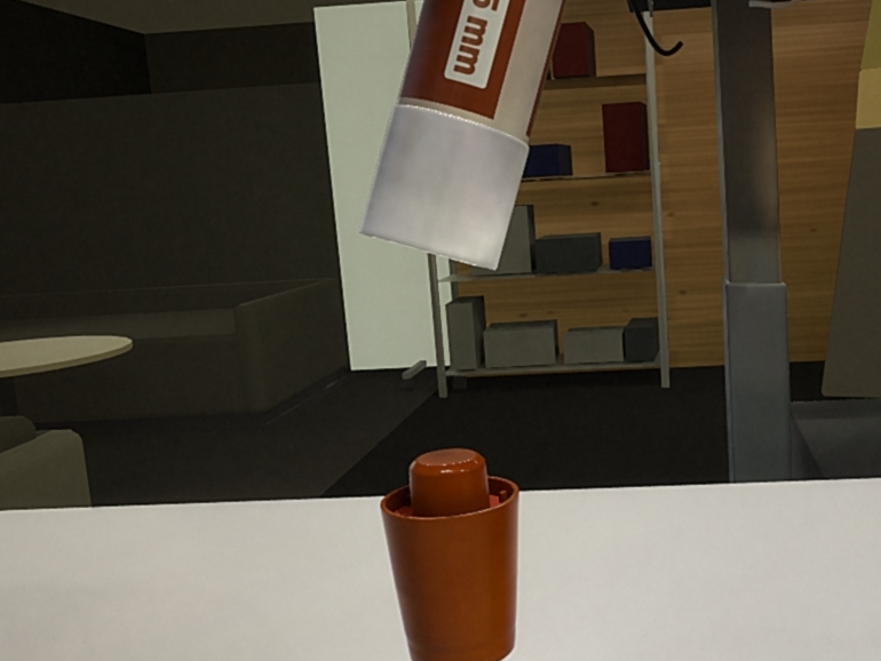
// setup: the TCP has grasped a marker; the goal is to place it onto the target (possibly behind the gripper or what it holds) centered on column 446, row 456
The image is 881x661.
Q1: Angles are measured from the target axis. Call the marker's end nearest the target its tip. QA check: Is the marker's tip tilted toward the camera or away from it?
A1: The tip is tilted 3° toward the camera.

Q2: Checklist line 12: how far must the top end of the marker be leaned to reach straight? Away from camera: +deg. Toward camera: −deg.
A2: -3°

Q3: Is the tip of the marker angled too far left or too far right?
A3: Too far left

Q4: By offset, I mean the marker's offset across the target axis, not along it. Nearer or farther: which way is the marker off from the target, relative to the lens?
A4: Nearer
